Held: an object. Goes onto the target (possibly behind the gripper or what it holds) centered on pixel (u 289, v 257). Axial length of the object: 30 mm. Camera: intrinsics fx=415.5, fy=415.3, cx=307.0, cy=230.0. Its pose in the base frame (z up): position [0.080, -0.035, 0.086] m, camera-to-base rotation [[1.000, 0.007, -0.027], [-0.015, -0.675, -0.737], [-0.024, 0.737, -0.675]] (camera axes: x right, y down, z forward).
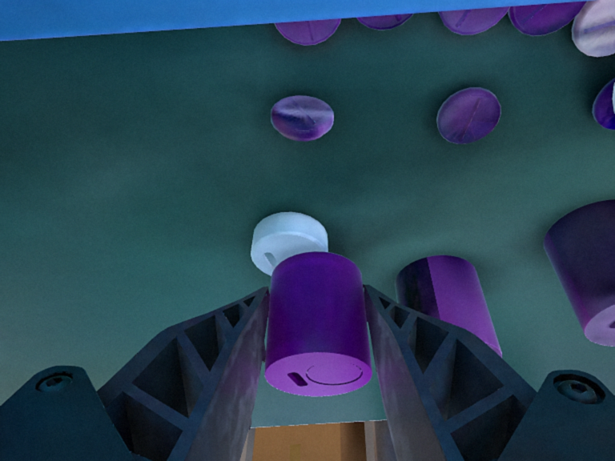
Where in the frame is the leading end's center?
(316, 279)
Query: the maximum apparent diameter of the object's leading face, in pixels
90
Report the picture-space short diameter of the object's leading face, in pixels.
53
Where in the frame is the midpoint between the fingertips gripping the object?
(317, 311)
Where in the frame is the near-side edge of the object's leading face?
(318, 250)
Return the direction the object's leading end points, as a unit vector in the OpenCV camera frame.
[0.00, -0.74, 0.67]
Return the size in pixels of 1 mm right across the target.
3.4
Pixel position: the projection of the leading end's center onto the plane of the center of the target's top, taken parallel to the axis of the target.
(316, 271)
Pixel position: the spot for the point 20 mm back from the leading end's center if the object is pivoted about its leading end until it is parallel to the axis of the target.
(315, 340)
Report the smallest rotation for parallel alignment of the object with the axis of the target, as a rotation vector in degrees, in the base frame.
[0, -1, 0]
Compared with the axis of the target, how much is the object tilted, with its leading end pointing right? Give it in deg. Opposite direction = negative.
-1
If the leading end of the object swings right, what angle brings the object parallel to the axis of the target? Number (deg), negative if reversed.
1
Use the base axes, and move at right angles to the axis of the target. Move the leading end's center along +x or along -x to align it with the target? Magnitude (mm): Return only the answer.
8 mm -x
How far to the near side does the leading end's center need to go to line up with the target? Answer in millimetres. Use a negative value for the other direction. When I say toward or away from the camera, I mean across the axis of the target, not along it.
6
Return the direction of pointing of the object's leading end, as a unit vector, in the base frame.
[-0.03, 0.01, -1.00]
